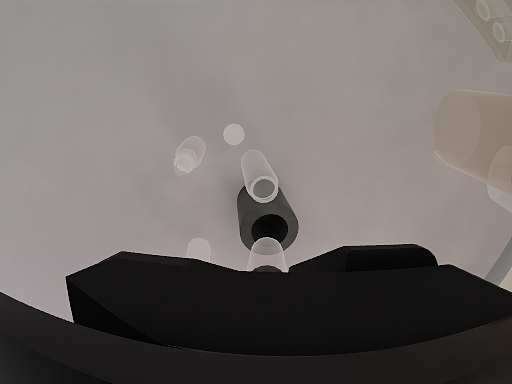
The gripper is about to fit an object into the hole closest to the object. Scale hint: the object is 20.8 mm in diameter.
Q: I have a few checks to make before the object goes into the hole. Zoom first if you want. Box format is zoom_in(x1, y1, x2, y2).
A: zoom_in(200, 190, 350, 340)
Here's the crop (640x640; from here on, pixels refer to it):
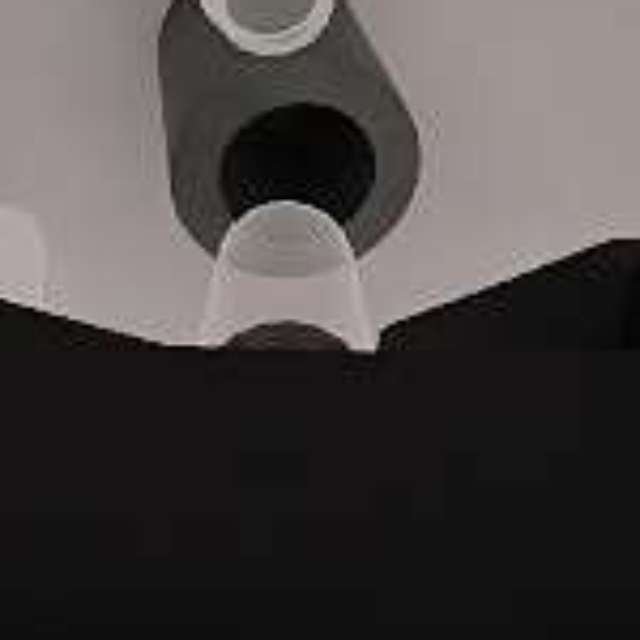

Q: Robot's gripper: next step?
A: Swing the object's tail end 3° right and 21° away from the camera, pivoting on its leading end. Shift the object 6 mm right and 13 mm towards the camera. Then slide it straight in.
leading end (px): (285, 265)
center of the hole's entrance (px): (297, 175)
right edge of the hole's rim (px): (375, 152)
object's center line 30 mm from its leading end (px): (284, 325)
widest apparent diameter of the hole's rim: 159 px
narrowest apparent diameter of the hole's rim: 136 px
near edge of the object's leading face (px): (268, 201)
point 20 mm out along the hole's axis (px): (320, 246)
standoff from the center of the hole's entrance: 4 mm
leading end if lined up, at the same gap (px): (301, 186)
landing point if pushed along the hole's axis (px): (282, 253)
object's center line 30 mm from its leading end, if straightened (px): (317, 388)
